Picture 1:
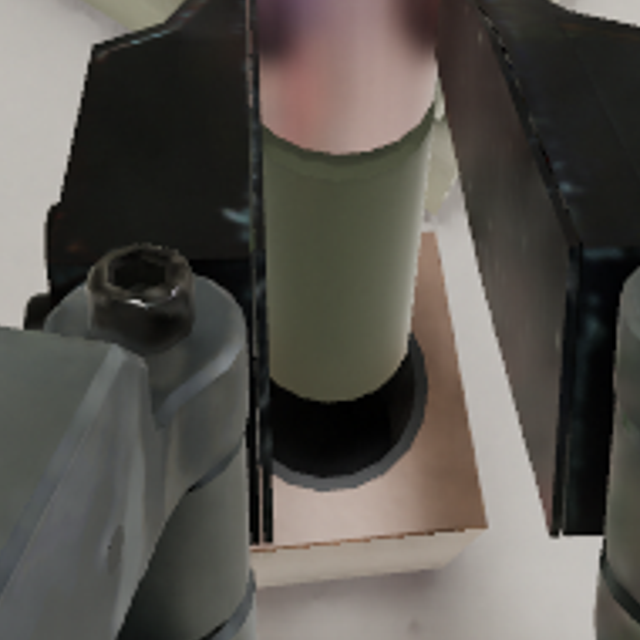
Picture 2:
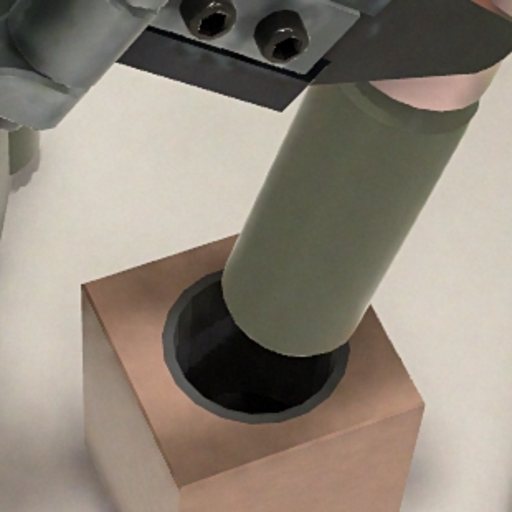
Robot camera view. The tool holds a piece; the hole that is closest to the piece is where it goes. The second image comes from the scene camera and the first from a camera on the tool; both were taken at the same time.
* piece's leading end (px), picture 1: [328, 333]
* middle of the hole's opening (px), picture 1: [324, 380]
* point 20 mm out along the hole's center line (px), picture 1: [333, 342]
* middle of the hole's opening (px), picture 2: [256, 342]
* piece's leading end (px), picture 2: [286, 305]
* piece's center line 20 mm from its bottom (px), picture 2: [333, 213]
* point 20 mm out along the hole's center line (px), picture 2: [264, 263]
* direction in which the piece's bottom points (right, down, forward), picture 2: [-0.33, 0.55, 0.77]
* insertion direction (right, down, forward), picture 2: [-0.10, 0.48, 0.87]
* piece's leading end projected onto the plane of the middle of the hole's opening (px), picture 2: [282, 337]
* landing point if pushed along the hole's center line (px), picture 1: [324, 349]

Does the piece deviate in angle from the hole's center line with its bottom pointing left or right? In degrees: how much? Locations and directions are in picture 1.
1° right

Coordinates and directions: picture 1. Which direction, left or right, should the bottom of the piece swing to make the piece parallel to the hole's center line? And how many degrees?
1° left

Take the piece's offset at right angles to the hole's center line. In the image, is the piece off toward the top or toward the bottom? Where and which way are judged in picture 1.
Top

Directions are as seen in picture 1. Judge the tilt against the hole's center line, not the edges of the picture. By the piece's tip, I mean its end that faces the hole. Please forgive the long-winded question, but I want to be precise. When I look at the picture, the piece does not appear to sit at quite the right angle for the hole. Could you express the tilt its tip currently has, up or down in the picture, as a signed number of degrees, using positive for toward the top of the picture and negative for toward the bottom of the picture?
-15°

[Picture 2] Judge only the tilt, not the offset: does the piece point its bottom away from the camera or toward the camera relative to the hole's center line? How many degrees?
8° toward

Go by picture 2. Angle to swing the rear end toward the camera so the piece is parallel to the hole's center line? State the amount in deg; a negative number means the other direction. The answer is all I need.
8
